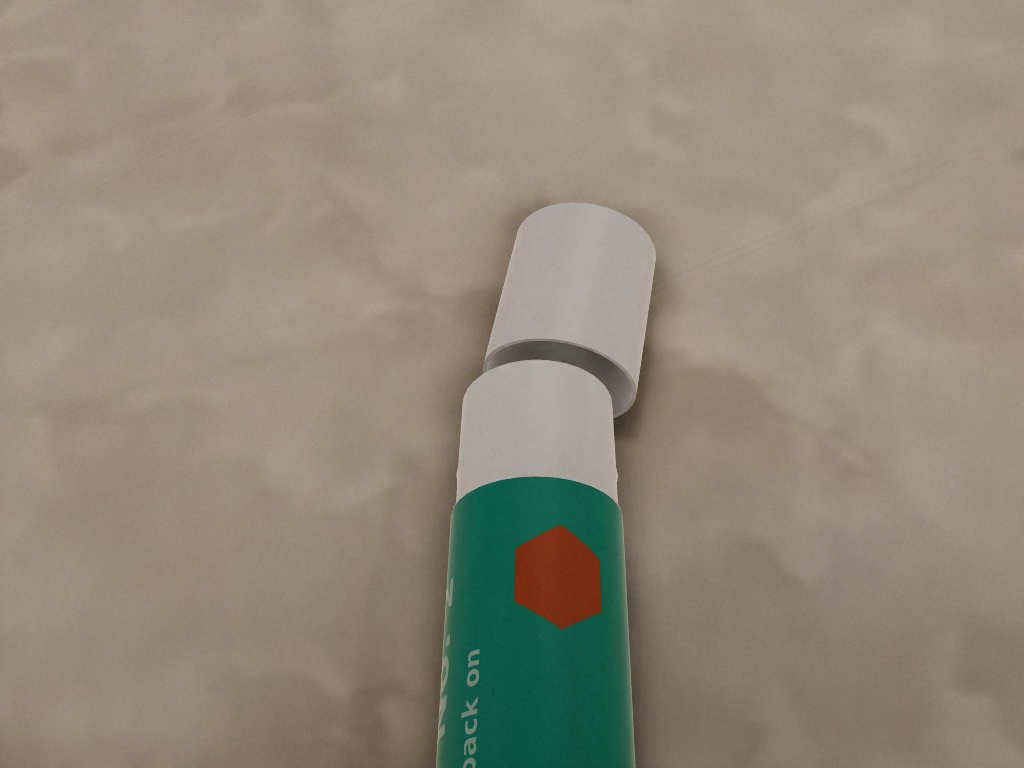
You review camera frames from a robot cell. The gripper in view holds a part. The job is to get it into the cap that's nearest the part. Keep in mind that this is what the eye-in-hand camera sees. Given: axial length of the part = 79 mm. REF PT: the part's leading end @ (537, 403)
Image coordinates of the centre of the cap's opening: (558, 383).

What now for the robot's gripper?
Tilt the part's rear end 9.4 degrees to the left and 5.9 degrees further from the camera, pivoting on its leading end. Shift the part 2.1 mm to the right and 2.9 mm further from the camera. Then guide it straight in.
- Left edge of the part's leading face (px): (462, 398)
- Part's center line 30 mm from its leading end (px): (536, 641)
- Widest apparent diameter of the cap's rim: 146 px
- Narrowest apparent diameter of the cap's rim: 76 px
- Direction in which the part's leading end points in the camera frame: [0.02, -0.80, 0.60]
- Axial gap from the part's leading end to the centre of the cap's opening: 5.2 mm
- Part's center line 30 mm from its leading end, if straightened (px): (486, 645)
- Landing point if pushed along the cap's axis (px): (544, 368)
